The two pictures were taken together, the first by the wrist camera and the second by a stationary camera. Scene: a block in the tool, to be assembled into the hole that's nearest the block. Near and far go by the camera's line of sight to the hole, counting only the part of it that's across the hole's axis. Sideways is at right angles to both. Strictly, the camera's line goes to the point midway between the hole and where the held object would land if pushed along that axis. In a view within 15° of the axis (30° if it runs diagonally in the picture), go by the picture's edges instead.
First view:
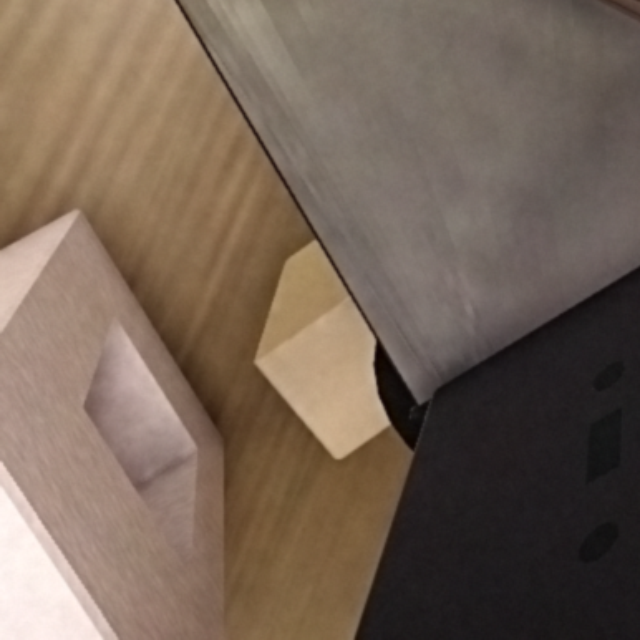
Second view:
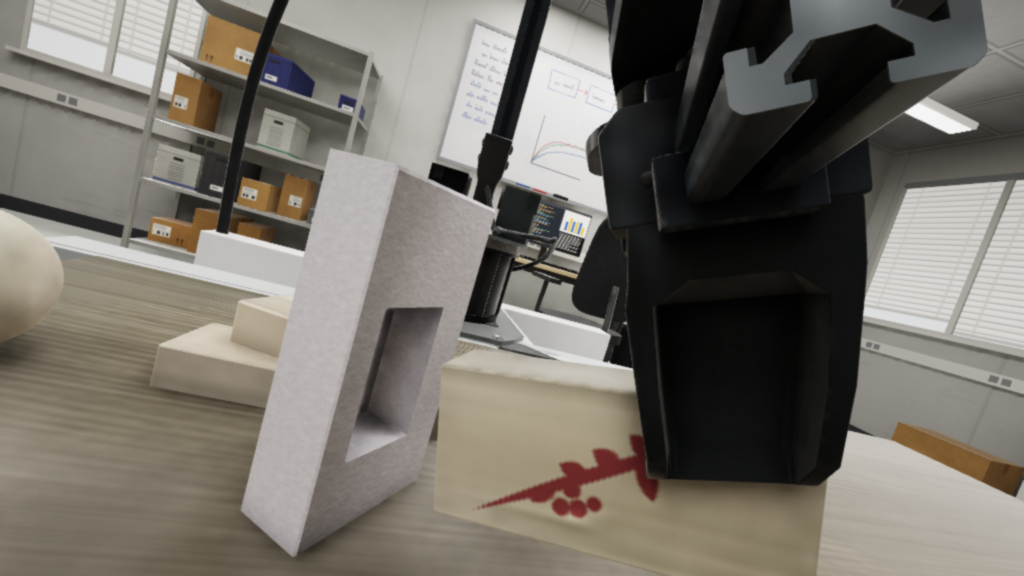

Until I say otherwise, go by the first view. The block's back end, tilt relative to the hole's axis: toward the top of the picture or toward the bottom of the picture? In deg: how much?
3° up
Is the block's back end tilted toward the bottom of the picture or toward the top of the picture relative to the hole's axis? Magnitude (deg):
3° up
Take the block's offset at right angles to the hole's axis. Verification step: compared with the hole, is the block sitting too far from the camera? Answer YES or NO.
YES
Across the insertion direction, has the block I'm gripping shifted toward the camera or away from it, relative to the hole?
It has shifted away from the camera.
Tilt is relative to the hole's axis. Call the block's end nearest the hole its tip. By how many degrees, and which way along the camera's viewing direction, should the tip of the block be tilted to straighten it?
15° toward the camera
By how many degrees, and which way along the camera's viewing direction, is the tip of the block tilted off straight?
15° away from the camera
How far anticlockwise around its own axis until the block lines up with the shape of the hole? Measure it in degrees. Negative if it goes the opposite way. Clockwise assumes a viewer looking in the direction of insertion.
-3
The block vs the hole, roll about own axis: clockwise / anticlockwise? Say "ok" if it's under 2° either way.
anticlockwise
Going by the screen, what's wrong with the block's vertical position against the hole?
It's low
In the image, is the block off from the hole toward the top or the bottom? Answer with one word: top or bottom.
bottom
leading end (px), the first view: (308, 353)
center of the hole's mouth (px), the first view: (148, 430)
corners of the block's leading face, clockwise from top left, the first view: (284, 259), (353, 344), (336, 465), (251, 365)
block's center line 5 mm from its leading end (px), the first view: (343, 328)
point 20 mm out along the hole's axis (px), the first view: (311, 330)
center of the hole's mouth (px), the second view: (398, 379)
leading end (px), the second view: (453, 424)
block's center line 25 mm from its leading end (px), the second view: (575, 449)
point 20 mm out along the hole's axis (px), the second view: (469, 416)
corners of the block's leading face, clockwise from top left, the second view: (440, 363), (472, 348), (464, 475), (432, 513)
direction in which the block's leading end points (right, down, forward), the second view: [-0.95, -0.08, 0.30]
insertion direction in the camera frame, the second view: [-0.86, -0.30, 0.41]
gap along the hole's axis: 18.3 mm
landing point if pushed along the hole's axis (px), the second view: (387, 388)
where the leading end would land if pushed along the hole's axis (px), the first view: (161, 444)
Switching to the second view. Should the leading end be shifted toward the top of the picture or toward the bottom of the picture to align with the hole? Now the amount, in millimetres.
2.9 mm up
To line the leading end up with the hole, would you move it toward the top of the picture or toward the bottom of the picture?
up
